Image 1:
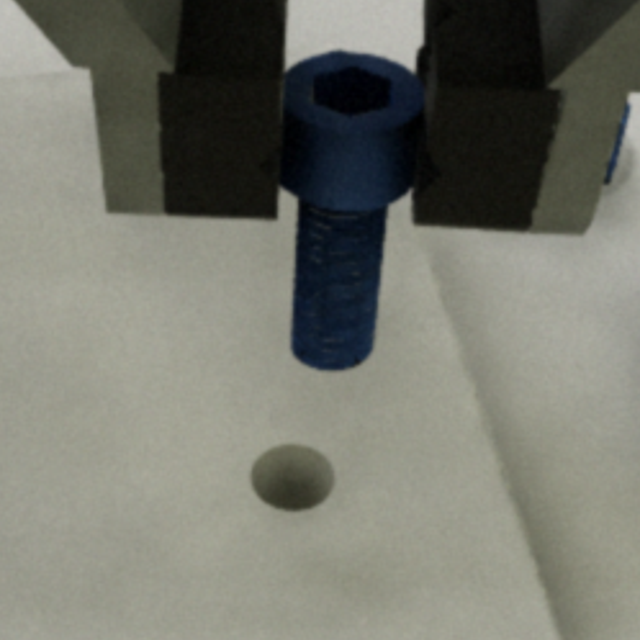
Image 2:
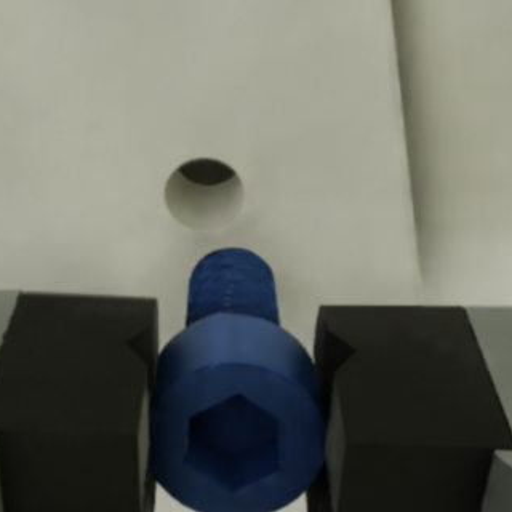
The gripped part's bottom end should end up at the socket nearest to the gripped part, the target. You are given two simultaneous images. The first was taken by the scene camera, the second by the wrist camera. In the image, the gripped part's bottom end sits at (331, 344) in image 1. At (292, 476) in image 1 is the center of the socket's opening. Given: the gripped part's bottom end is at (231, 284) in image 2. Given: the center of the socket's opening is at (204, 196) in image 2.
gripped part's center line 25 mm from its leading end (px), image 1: (349, 121)
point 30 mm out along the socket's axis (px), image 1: (300, 278)
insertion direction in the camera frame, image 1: [-0.01, 0.60, 0.80]
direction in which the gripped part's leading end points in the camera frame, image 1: [-0.03, 0.68, 0.73]
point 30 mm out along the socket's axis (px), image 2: (193, 335)
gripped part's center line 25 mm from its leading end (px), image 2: (234, 421)
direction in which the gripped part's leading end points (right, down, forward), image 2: [0.04, -0.36, 0.93]
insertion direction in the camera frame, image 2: [0.05, -0.46, 0.89]
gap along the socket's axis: 21 mm
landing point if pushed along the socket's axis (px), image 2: (233, 195)
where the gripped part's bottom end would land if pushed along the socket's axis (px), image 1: (323, 475)

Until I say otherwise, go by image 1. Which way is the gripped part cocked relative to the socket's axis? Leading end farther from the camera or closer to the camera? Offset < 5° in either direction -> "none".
closer
